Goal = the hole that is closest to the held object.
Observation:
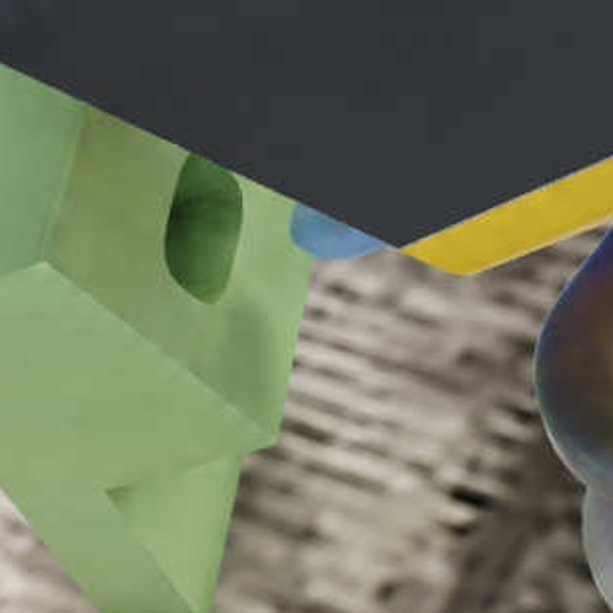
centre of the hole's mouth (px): (204, 226)
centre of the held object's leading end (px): (293, 239)
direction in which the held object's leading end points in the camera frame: [-0.77, 0.44, 0.47]
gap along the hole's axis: 4.5 mm
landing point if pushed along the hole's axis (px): (254, 253)
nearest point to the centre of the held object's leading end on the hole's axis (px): (243, 211)
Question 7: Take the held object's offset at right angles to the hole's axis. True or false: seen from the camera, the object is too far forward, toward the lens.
False
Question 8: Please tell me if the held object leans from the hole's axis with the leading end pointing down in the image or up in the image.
down
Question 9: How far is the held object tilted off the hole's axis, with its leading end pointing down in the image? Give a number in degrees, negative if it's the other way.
8.5
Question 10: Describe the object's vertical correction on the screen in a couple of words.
Move it up
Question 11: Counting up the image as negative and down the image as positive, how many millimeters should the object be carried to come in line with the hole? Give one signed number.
-3.6 mm
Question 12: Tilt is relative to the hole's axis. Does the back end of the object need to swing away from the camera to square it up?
No
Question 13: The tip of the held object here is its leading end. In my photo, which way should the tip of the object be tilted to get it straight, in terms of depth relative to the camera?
Away from the camera
